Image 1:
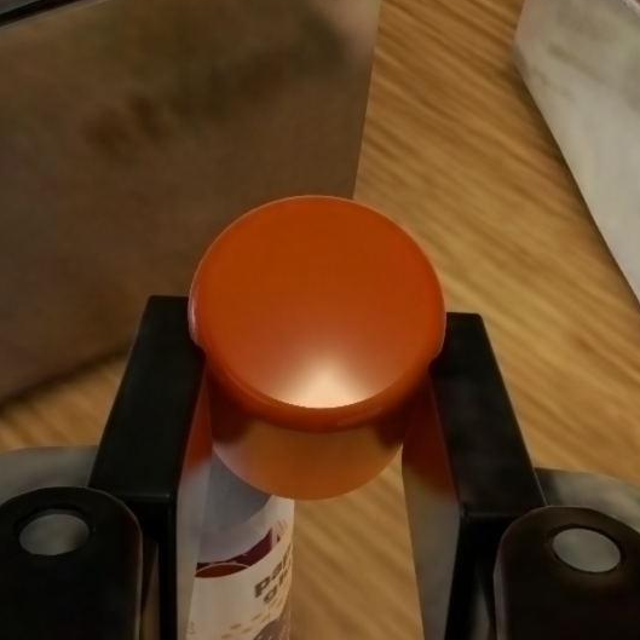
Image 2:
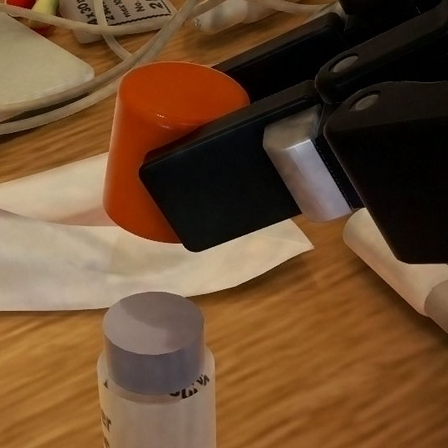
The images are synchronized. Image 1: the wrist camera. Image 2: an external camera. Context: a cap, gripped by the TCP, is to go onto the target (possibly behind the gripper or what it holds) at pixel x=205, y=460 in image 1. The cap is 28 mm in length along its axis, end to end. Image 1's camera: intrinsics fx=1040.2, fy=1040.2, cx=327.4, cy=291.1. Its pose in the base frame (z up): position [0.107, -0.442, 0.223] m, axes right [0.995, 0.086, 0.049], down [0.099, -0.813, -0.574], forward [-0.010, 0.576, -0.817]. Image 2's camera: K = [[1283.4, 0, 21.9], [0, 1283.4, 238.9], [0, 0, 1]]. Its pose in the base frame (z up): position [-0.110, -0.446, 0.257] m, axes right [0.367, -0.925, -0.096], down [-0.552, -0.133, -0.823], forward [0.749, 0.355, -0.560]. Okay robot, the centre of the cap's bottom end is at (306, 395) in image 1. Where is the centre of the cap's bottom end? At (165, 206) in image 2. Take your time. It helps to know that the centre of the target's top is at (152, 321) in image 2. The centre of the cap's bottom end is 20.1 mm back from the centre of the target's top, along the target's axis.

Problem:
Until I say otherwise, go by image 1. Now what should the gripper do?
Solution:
Tilt the cap's top 10° farther from the camera, pivoting on its leading end. Move the cap 13.3 mm left and 1.4 mm farther from the camera. Then slide it straight on.
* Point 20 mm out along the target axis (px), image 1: (198, 389)
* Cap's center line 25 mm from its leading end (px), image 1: (318, 314)
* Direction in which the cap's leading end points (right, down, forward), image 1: [-0.07, 0.42, 0.91]
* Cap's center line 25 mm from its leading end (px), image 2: (183, 102)
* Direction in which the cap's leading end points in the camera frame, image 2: [-0.08, 0.81, 0.59]
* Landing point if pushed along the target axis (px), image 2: (168, 284)
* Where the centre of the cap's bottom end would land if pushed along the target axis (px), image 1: (301, 466)
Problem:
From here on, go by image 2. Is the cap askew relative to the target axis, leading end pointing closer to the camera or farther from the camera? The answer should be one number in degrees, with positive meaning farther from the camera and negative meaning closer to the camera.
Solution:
1
